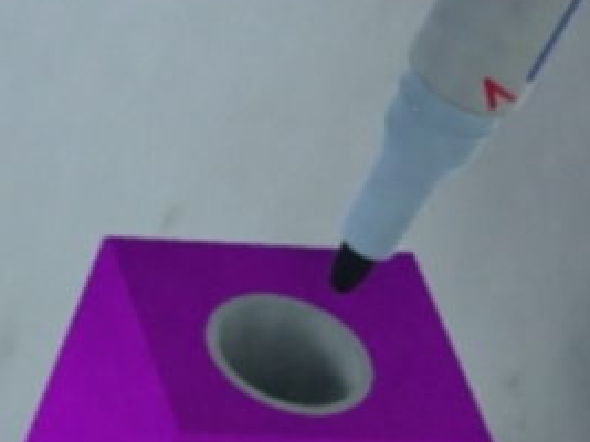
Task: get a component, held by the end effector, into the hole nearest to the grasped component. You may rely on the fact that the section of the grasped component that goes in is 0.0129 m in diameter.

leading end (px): [336, 290]
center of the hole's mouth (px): [289, 353]
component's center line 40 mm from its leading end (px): [502, 11]
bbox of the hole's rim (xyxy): [217, 302, 361, 405]
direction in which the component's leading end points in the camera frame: [-0.42, 0.72, 0.55]
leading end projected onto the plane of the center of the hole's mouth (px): [309, 353]
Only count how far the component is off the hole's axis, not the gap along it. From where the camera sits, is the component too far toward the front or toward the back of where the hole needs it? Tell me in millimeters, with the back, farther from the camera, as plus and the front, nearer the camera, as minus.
+1.4 mm
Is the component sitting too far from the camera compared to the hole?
Yes
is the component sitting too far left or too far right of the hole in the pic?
too far right
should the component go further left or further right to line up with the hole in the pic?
further left
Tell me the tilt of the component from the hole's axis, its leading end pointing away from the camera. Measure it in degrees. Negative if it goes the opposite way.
-2
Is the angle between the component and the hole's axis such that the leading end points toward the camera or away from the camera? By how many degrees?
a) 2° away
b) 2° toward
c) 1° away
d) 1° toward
b
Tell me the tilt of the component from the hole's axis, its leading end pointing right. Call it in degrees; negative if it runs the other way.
-6
